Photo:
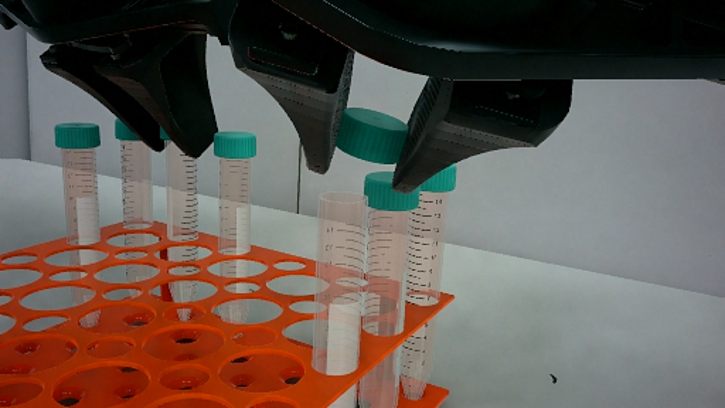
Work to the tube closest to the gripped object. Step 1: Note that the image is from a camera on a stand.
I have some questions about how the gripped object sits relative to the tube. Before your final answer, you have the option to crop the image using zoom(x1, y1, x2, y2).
zoom(260, 60, 460, 260)
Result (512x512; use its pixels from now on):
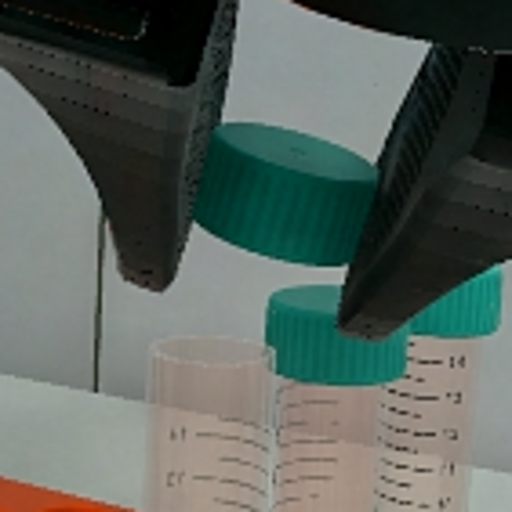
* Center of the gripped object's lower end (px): [274, 232]
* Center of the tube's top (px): [212, 349]
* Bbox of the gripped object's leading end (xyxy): [187, 199, 360, 268]
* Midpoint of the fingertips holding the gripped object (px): [271, 240]
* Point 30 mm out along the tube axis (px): [222, 119]
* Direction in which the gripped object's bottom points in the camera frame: [-0.26, 0.90, 0.36]
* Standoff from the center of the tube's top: 17.8 mm
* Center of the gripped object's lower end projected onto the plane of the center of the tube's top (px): [267, 374]
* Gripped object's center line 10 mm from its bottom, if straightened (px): [278, 150]
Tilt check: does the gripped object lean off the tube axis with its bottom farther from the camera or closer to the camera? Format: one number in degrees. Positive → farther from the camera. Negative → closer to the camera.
+7
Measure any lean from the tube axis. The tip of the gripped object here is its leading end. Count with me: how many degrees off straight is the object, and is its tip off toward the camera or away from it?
7 degrees, away from the camera.
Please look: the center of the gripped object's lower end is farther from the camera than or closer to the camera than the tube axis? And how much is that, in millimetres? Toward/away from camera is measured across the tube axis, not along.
Closer, 11.9 mm
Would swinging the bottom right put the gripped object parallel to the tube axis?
Yes
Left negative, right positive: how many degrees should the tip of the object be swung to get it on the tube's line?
12°
